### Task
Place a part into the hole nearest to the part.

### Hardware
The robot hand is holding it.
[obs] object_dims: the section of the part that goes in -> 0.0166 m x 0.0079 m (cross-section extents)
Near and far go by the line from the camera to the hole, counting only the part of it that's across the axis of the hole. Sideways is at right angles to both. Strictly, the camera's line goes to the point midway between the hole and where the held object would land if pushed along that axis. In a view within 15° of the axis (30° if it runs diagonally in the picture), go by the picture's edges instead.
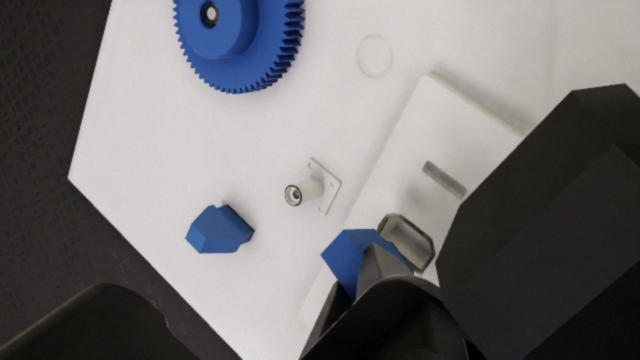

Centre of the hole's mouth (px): (405, 241)
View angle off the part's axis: 31°
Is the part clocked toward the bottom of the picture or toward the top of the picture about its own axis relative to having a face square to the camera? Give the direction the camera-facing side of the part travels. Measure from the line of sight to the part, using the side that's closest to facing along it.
Up
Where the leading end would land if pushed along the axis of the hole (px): (418, 250)
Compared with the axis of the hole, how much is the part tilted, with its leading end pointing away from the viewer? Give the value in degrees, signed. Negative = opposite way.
7
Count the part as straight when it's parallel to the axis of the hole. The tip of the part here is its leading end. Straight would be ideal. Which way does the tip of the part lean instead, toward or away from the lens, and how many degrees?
Away from the lens, 7°
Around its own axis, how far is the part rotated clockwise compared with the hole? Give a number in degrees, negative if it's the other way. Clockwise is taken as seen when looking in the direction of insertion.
9
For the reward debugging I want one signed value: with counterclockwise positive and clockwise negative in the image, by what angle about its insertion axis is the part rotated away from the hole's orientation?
-9°
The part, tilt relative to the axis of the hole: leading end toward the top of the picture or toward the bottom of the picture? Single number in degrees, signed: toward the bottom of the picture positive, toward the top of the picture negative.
12
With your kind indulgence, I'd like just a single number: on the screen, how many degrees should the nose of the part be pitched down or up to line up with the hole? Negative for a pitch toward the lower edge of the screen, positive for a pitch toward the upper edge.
+12°
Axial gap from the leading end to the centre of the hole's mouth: 15.9 mm
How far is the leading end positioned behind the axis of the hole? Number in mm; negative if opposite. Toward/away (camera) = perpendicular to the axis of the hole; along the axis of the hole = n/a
-2.6
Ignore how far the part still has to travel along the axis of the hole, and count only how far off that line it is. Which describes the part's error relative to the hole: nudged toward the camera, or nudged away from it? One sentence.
It's nudged toward the camera.
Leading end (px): (395, 263)
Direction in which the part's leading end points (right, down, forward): [0.60, 0.04, 0.80]
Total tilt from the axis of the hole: 14°
